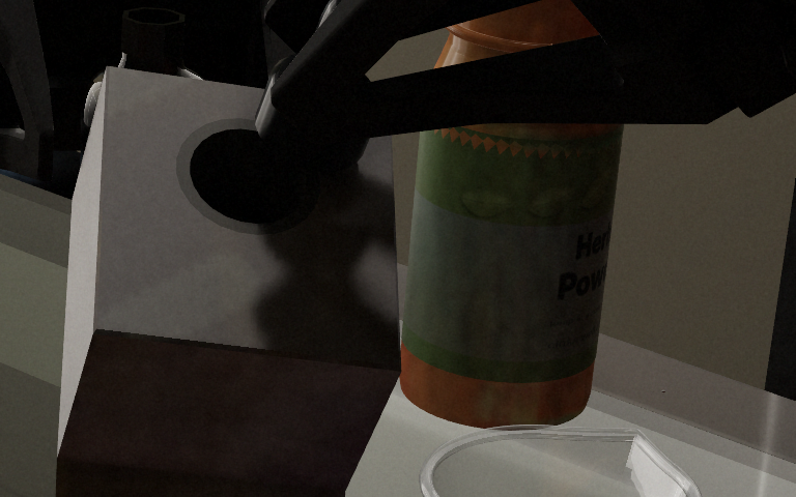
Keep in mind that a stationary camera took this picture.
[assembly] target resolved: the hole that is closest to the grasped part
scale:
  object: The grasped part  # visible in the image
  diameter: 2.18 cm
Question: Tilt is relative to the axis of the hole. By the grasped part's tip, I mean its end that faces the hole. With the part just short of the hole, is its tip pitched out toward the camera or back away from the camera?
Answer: Out toward the camera

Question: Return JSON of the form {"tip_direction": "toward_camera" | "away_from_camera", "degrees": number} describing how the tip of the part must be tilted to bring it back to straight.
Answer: {"tip_direction": "away_from_camera", "degrees": 9}

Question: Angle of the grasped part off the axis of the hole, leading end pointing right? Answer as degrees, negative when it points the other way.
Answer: -1

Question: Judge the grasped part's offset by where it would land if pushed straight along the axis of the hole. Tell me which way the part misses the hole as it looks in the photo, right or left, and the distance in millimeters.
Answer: Right, 8.2 millimeters

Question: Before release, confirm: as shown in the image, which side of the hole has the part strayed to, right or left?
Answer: Right

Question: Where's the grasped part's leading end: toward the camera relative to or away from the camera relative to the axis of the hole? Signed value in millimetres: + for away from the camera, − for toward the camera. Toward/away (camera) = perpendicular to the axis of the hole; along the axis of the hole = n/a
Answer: 10.7

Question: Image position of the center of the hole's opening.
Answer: x=248, y=175

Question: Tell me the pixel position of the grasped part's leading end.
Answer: x=308, y=135

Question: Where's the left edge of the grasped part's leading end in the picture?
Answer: x=254, y=114

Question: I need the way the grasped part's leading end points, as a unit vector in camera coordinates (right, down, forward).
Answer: [-0.31, 0.69, 0.66]

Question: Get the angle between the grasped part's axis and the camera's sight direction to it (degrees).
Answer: 51 degrees

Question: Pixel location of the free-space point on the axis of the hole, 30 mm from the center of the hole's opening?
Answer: x=283, y=73

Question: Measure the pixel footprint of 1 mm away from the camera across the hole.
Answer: 4.0

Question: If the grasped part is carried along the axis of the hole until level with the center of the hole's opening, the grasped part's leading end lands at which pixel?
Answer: x=303, y=150
